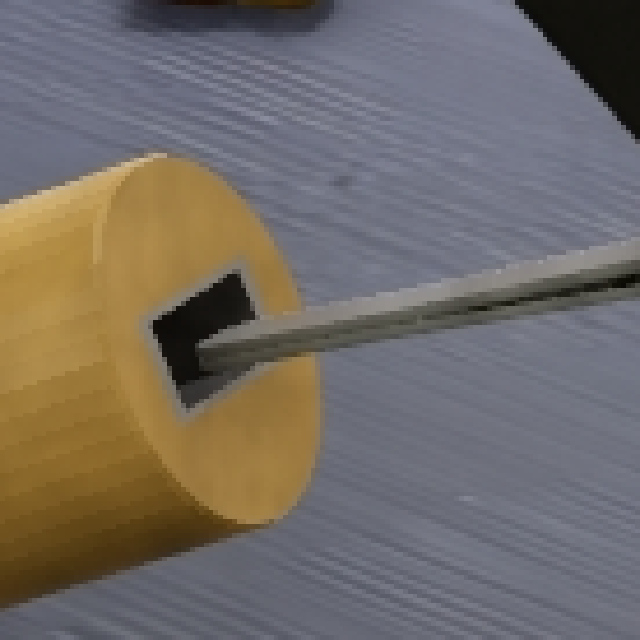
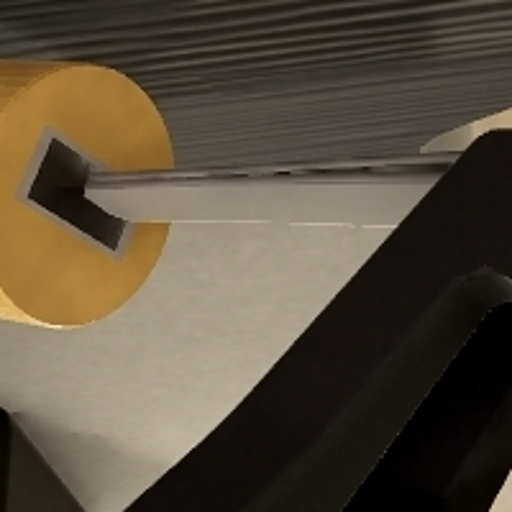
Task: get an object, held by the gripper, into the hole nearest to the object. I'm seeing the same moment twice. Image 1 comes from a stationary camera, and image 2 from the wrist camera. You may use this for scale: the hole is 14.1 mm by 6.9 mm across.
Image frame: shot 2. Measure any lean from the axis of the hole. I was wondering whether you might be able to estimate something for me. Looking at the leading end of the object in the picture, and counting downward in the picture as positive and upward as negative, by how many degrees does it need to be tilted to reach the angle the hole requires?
-6°
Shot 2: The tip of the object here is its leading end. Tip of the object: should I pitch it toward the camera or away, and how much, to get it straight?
Away, 3°
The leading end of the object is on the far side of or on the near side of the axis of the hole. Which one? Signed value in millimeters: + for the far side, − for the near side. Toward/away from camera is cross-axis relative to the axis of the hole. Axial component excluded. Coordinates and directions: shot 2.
1.6
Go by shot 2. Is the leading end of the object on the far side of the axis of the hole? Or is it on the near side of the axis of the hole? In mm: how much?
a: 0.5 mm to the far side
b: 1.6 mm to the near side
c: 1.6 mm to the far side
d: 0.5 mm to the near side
c
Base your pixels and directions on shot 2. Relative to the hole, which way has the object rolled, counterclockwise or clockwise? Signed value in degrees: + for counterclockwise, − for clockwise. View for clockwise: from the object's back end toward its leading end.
-2
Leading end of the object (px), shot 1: [212, 350]
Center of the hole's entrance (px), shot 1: [211, 339]
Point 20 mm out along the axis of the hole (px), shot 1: [439, 265]
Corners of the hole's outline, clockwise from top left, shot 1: [150, 323], [237, 269], [272, 356], [185, 411]
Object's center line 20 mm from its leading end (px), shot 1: [449, 304]
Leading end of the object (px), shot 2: [99, 197]
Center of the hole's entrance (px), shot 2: [84, 195]
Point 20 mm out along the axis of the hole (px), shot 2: [229, 211]
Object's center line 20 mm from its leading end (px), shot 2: [251, 194]
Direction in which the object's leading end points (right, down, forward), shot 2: [-0.88, 0.04, 0.47]
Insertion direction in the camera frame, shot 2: [-0.85, -0.04, 0.52]
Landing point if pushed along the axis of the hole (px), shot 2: [95, 196]
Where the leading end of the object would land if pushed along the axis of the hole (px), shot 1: [205, 352]
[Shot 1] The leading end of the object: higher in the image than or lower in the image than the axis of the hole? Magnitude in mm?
0.7 mm lower
